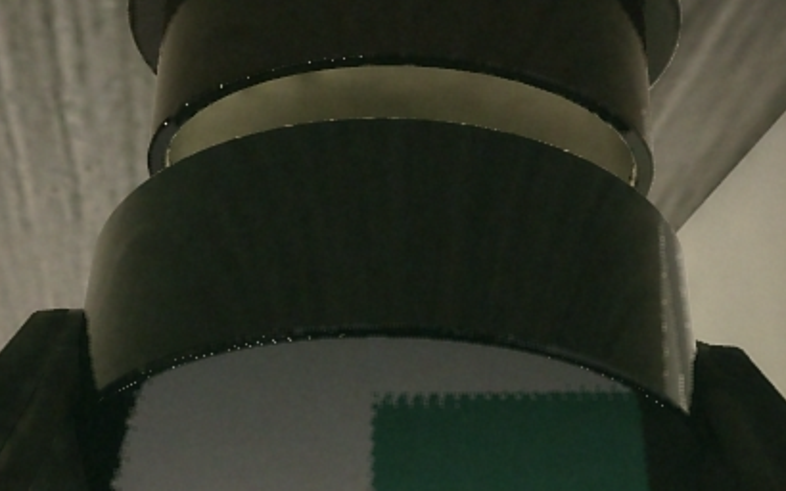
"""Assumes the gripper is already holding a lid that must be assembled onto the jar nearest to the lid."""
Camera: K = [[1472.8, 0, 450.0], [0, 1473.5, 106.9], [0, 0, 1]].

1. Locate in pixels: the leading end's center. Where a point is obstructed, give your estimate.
(391, 293)

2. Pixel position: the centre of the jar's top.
(401, 185)

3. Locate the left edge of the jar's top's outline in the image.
(146, 178)

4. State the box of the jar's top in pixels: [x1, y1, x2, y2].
[143, 56, 654, 280]

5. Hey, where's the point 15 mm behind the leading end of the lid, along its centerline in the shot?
(386, 479)

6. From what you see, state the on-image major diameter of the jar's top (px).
511 px

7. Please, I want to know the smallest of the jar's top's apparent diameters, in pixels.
224 px

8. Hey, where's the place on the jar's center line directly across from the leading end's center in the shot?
(398, 291)

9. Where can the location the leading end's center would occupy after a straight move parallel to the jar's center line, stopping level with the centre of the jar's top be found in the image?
(394, 187)

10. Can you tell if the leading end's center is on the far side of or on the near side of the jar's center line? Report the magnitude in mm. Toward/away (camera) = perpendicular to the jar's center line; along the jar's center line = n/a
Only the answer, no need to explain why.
Far side, 0.4 mm

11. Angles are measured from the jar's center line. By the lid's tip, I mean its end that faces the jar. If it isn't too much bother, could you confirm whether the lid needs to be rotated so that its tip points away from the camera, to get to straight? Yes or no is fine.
No

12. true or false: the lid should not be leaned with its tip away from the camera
true

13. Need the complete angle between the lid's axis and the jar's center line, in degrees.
9°
